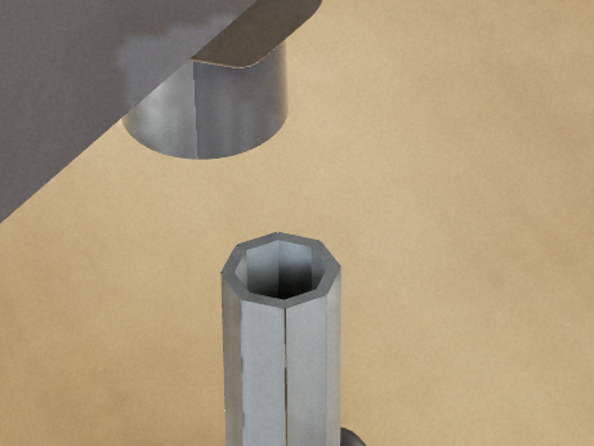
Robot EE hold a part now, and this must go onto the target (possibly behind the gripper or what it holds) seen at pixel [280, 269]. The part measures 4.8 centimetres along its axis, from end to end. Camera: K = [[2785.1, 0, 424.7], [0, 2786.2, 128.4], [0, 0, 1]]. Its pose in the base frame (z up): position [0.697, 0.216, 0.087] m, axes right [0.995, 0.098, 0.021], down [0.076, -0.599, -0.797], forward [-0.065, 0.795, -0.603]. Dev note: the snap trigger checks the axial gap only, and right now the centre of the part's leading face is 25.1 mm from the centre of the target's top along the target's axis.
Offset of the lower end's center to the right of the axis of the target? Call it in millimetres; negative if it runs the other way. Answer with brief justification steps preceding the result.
Lower end at (204, 106), target at (280, 269)
Gap along the axis ≈ 25.1 mm
Pushed straight on, it lands at (210, 295)
Its miss has a component of 70.5 px to the left
Scale that way ≈ 9.35 px/mm
Offset = 70.5 / 9.35 = 7.5 mm
So: -7.5
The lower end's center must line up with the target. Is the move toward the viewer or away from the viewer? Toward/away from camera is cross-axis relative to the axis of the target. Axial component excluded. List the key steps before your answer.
Lower end at (204, 106), target at (280, 269)
Gap along the axis ≈ 25.1 mm
Pushed straight on, it lands at (210, 295)
Its miss has a component of 24.6 px toward the viewer
Scale that way ≈ 6.04 px/mm
Offset = 24.6 / 6.04 = 4.1 mm
So: Away
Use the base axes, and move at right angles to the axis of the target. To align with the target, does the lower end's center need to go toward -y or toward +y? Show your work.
Move to the right ≈ 7.5 mm, along [0.99, 0.16, 0.00]
Move away from the viewer ≈ 4.1 mm, along [-0.16, 0.99, 0.00]
y: 7.5 × 0.16 + 4.1 × 0.99 = 5.3 mm
So: +y
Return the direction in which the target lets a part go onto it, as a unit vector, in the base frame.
[0.00, 0.00, -1.00]
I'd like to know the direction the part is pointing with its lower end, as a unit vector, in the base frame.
[0.01, 0.02, -1.00]
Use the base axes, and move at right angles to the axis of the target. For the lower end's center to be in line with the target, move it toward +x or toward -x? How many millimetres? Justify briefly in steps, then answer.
Move to the right ≈ 7.5 mm, along [0.99, 0.16, 0.00]
Move away from the viewer ≈ 4.1 mm, along [-0.16, 0.99, 0.00]
x: 7.5 × 0.99 + 4.1 × -0.16 = 6.8 mm
So: +x, 6.8 mm
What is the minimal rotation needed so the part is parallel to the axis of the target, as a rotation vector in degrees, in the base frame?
[-1, 1, 0]
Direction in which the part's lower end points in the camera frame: [-0.01, 0.79, 0.62]
